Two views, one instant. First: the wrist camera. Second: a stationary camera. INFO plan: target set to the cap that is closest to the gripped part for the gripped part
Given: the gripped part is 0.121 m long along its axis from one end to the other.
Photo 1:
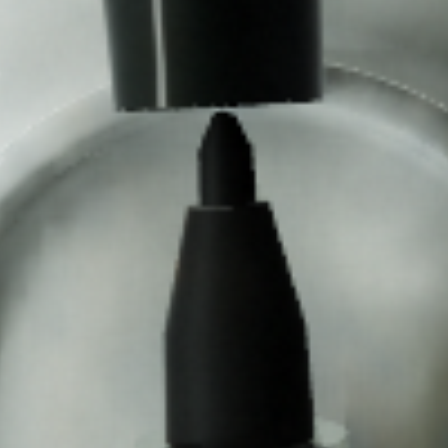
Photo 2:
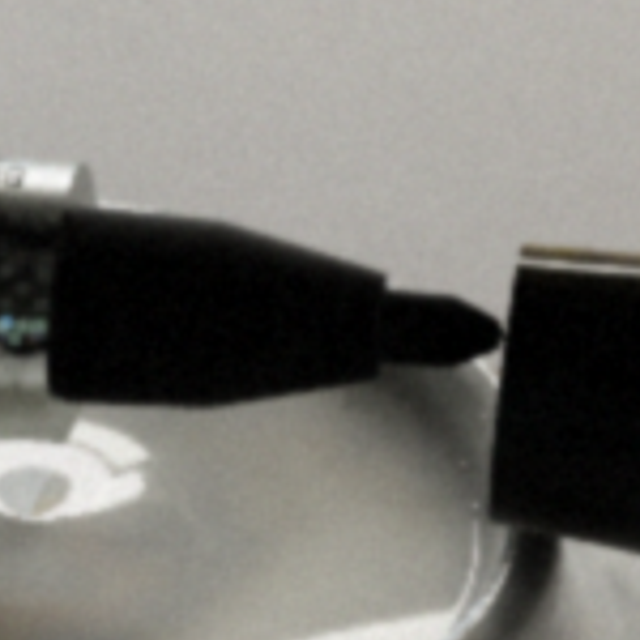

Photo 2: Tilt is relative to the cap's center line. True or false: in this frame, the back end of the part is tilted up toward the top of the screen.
False

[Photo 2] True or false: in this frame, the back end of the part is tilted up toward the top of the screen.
False

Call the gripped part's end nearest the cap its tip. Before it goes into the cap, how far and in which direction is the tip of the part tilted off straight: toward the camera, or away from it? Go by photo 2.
1.5° toward the camera

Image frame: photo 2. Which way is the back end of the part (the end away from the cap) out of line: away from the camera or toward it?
Away from the camera

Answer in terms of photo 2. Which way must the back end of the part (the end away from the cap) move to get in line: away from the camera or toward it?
Toward it

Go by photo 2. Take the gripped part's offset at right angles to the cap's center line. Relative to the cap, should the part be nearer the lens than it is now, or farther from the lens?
Farther

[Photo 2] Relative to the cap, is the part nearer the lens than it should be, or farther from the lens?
Nearer

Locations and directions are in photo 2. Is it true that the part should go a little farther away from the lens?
Yes

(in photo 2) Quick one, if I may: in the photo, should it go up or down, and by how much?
Down, 2.6 mm

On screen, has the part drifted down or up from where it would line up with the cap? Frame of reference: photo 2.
Up
